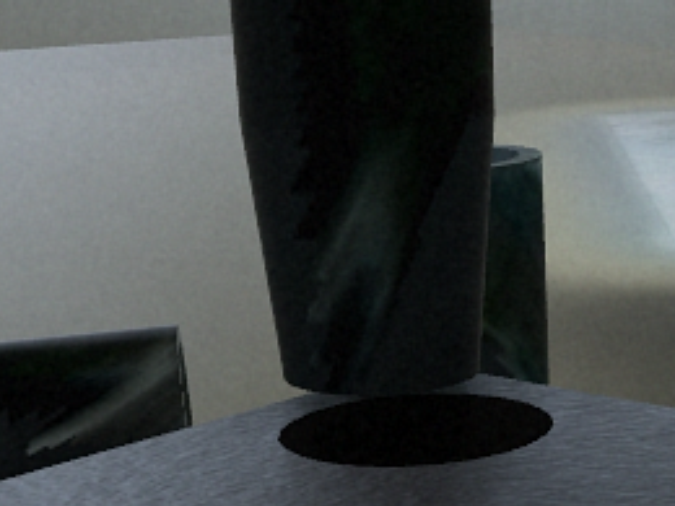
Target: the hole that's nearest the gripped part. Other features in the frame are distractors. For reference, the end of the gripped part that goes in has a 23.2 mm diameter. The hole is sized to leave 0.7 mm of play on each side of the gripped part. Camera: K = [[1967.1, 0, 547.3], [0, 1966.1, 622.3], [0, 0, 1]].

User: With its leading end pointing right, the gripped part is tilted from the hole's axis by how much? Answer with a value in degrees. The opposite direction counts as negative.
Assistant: -0.9
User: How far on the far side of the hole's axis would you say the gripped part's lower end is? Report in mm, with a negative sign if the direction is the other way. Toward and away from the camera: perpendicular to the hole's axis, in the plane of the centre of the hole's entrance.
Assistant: 13
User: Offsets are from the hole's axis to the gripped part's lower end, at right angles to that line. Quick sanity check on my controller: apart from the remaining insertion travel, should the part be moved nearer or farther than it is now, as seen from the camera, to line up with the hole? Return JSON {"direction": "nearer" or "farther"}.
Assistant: {"direction": "nearer"}
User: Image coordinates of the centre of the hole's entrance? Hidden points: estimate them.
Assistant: [416, 427]
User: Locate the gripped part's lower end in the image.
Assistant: [382, 372]
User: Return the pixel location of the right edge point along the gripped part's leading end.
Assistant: [481, 368]
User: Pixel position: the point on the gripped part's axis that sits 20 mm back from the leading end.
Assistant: [370, 160]
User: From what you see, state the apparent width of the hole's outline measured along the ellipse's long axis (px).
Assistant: 276 px
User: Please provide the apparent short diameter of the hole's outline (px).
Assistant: 72 px
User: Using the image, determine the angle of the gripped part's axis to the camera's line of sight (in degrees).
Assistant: 77.1 degrees
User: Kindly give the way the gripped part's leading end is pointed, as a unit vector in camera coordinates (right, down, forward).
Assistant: [0.02, 0.94, 0.35]
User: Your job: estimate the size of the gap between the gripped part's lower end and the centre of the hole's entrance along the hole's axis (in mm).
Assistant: 2 mm
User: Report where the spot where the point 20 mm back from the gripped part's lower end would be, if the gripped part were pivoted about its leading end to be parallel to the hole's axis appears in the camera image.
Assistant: [367, 161]
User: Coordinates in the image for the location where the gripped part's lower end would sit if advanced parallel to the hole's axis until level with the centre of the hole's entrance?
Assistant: [383, 393]
